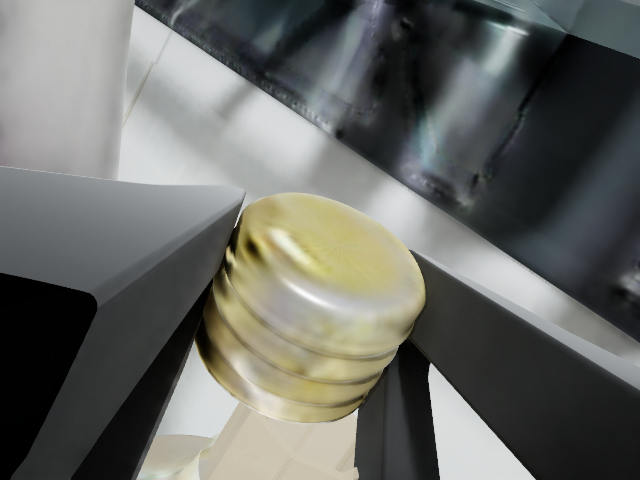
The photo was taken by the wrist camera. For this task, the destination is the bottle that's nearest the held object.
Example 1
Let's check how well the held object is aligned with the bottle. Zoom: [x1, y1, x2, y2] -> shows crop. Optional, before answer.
[100, 120, 460, 480]
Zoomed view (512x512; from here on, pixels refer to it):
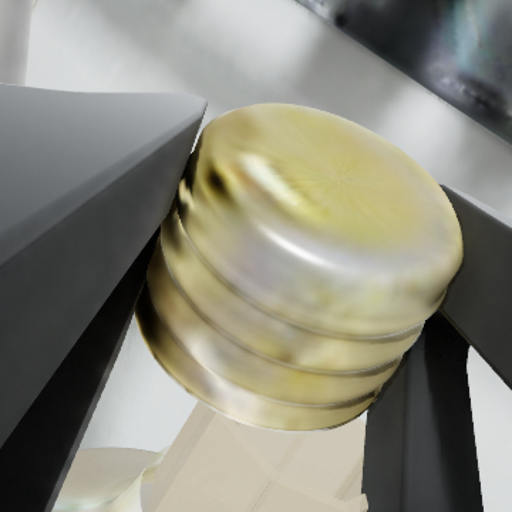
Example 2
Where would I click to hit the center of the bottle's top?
(305, 428)
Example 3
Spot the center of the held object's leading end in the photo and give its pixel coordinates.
(265, 319)
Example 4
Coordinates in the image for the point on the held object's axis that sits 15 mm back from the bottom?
(323, 203)
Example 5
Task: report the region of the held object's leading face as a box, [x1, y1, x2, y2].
[134, 230, 385, 433]
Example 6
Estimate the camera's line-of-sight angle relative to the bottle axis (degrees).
61°
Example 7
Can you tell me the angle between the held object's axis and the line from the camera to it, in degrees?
49°
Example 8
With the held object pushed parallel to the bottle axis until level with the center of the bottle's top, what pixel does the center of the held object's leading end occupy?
(231, 373)
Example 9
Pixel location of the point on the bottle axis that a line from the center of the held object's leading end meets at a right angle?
(341, 373)
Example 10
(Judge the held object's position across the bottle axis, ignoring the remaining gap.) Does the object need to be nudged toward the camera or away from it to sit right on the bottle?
Toward it
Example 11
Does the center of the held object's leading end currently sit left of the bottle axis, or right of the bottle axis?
left
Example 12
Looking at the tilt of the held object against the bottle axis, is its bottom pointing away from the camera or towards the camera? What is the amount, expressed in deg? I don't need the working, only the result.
away, 17°
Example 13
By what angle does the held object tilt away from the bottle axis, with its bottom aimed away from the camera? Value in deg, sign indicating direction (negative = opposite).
17
